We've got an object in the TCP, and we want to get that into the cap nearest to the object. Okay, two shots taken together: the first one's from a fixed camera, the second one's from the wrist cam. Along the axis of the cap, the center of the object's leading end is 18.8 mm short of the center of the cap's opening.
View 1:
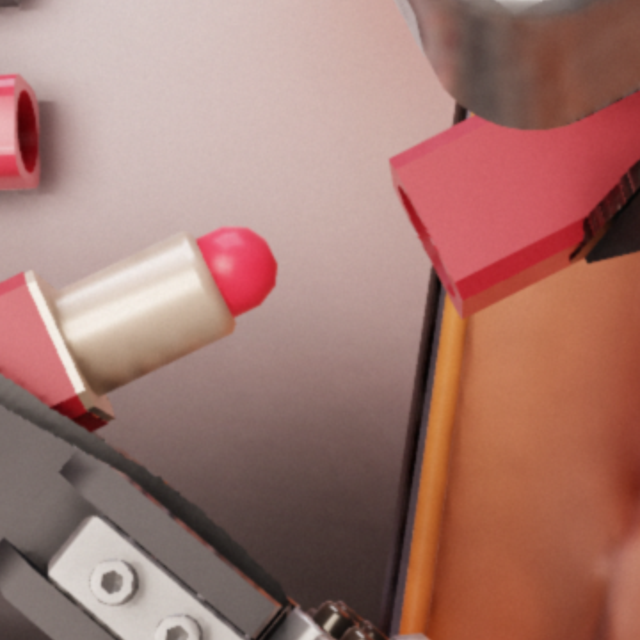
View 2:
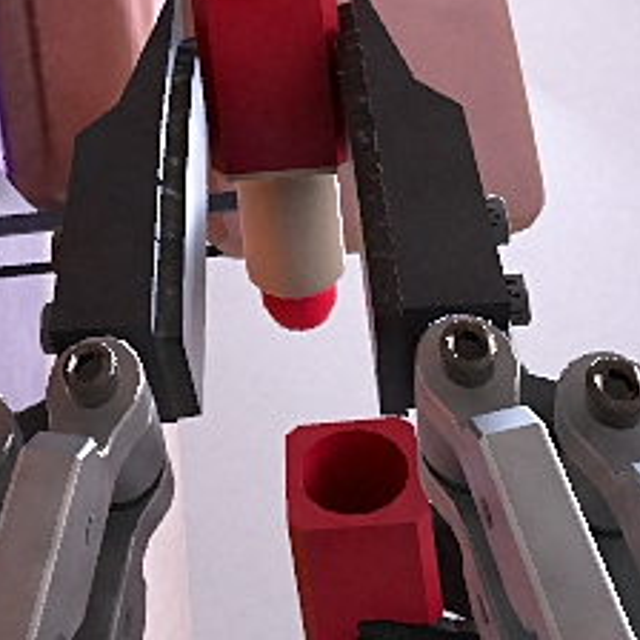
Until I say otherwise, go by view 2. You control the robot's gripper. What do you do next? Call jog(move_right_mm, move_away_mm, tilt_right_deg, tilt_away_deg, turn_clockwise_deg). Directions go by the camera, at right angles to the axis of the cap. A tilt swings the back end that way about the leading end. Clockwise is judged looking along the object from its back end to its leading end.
jog(4.5, -9.5, -2, -1, 0)
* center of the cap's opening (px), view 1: (426, 241)
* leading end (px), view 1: (271, 251)
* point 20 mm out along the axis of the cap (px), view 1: (290, 310)
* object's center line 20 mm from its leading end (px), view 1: (138, 315)
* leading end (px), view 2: (302, 321)
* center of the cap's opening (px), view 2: (353, 470)
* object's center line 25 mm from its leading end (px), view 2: (285, 173)
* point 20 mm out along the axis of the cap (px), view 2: (336, 351)
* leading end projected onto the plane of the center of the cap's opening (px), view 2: (318, 428)
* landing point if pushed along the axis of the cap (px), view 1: (395, 188)
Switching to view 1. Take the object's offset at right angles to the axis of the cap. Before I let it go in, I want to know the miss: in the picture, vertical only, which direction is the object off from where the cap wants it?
Up
